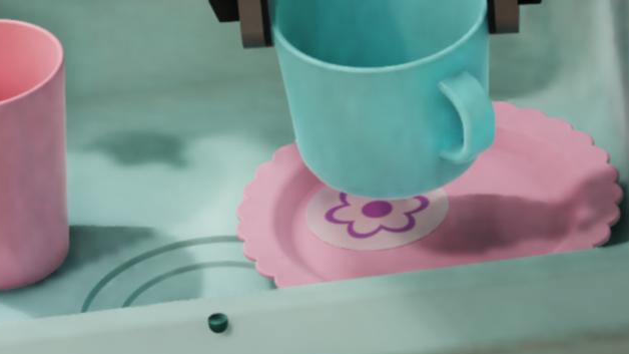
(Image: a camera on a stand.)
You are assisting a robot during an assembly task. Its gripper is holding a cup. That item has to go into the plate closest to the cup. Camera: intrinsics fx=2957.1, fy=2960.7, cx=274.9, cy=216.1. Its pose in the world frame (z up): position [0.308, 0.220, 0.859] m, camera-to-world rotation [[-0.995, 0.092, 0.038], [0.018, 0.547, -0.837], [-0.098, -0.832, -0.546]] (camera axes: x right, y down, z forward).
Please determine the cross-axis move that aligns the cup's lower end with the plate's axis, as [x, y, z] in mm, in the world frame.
[-4.9, -3.9, 0.0]
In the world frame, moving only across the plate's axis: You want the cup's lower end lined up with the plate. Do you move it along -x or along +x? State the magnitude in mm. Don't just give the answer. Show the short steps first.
Move right ≈ 4.8 mm, along [-1.00, 0.01, 0.00]
Move to the far side ≈ 3.9 mm, along [-0.01, -1.00, 0.00]
x: 4.8 × -1.0 + 3.9 × -0.01 = -4.8 mm
Answer: 4.8 mm -x
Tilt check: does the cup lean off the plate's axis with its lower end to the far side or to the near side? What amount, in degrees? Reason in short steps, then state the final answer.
If it were straight, the cup would be seen about 58° from end-on
It's seen about 51° from end-on
Its tail end leans 58 - 51 = 7° to the near side, so its lower end points to the far side
Answer: 7 degrees to the far side
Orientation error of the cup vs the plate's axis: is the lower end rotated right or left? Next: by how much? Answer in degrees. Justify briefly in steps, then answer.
Lower end at (394, 150)
30 mm back along its center line: (383, 46)
If it were straight, that would be at (384, 37)
The difference has a component of 1.3 px left
At about 4.46 px/mm, that's 1.3 / 4.46 = 0.3 mm
Its tail end leans asin(0.3 / 30) = 1° that way, so its lower end points right
Answer: 1 degree right
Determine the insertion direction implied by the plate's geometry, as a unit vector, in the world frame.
[0.00, 0.00, -1.00]
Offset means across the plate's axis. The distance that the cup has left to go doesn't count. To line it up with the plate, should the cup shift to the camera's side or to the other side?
the other side
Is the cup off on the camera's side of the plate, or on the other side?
the camera's side
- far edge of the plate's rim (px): (412, 118)
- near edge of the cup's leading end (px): (398, 204)
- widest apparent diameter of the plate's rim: 328 px
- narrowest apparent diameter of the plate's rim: 177 px
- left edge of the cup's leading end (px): (310, 158)
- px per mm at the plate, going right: 4.3
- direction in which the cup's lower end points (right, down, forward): [0.11, 0.76, 0.64]
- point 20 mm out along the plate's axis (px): (413, 131)
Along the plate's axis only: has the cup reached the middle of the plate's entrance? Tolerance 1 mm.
no
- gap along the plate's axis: 17.8 mm
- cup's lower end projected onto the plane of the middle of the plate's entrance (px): (400, 214)
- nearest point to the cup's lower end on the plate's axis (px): (414, 139)
